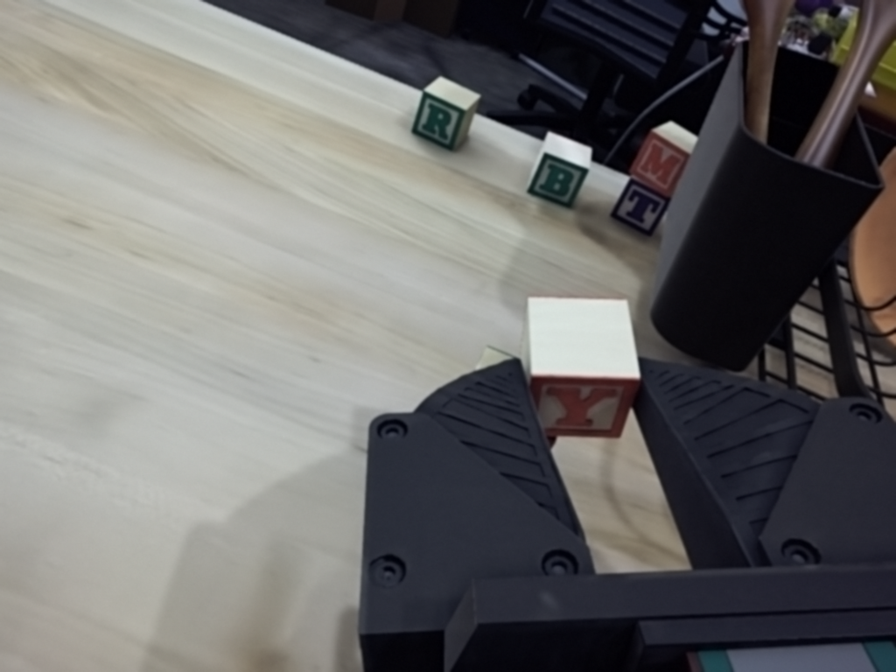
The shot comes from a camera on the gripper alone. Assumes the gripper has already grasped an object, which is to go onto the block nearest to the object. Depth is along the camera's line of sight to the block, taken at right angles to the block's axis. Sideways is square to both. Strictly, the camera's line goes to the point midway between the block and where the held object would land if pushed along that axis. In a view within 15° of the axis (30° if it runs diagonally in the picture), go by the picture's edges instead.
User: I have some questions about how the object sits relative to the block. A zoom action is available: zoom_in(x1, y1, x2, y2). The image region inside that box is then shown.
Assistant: zoom_in(430, 270, 760, 600)
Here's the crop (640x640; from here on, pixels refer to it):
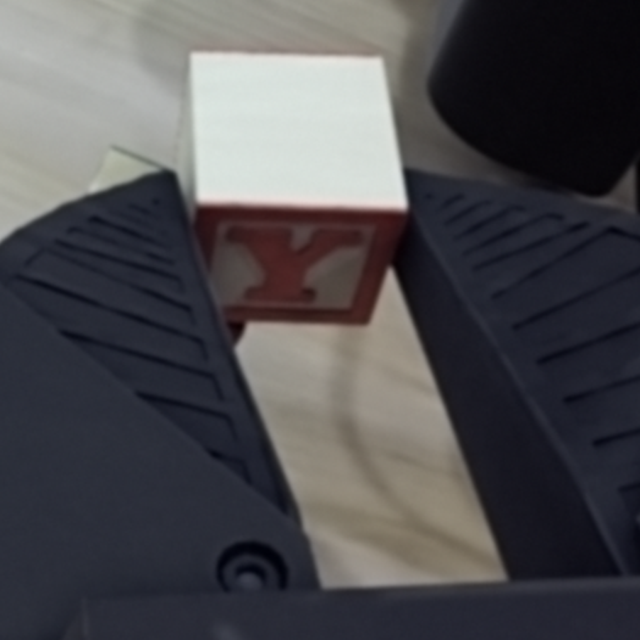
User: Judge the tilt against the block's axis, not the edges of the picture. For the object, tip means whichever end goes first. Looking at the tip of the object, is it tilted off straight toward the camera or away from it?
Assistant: Away
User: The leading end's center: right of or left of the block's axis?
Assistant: Right
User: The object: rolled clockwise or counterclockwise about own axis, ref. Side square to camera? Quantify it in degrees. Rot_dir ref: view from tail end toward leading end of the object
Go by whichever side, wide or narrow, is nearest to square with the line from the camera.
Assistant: Counterclockwise, 14°
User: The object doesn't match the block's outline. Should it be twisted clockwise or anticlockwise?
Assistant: clockwise
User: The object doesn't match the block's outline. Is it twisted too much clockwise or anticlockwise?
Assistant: anticlockwise
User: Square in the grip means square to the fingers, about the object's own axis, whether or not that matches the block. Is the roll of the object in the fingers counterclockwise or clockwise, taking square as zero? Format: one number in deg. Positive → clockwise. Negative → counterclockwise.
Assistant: 5
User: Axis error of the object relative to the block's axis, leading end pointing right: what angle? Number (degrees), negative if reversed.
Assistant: 12
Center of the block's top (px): (174, 233)
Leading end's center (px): (267, 243)
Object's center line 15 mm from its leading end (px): (280, 185)
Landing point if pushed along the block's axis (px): (249, 271)
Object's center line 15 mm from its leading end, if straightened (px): (306, 180)
